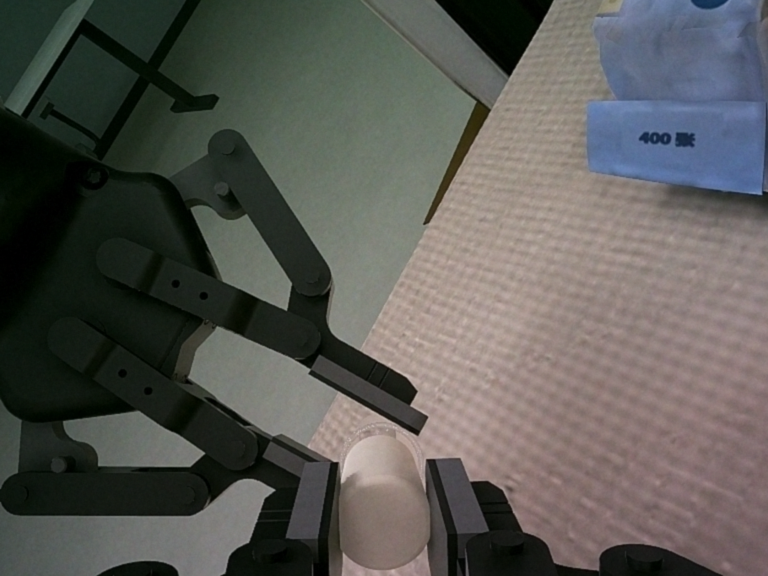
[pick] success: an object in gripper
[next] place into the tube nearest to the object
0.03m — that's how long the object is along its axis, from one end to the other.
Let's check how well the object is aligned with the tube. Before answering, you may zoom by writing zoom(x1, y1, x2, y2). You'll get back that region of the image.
zoom(280, 380, 450, 550)
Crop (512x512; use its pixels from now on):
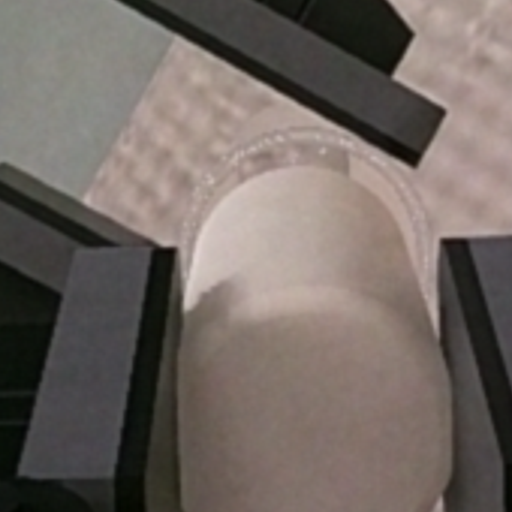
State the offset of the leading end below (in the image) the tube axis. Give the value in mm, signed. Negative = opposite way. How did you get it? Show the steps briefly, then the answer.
Leading end at [300, 265], tube at [305, 258]
Gap along the axis ≈ 5.8 mm
Pushed straight in, it lands at [300, 259]
Its miss has a component of 0.5 px toward the bottom of the picture
Scale that way ≈ 13.06 px/mm
Offset = 0.5 / 13.06 = 0.0 mm
Final answer: 0.0
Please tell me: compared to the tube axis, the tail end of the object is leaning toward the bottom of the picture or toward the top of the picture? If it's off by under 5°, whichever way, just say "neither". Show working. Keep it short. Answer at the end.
Leading end at [300, 265]
30 mm back along its center line: [309, 438]
If it were straight, that would be at [303, 302]
The difference has a component of 139.3 px toward the bottom of the picture
At about 16.22 px/mm, that's 139.3 / 16.22 = 8.6 mm
Its tail end leans asin(8.6 / 30) = 17° that way, so its leading end points toward the top of the picture
Final answer: Down
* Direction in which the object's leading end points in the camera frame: [-0.02, -0.14, 0.99]
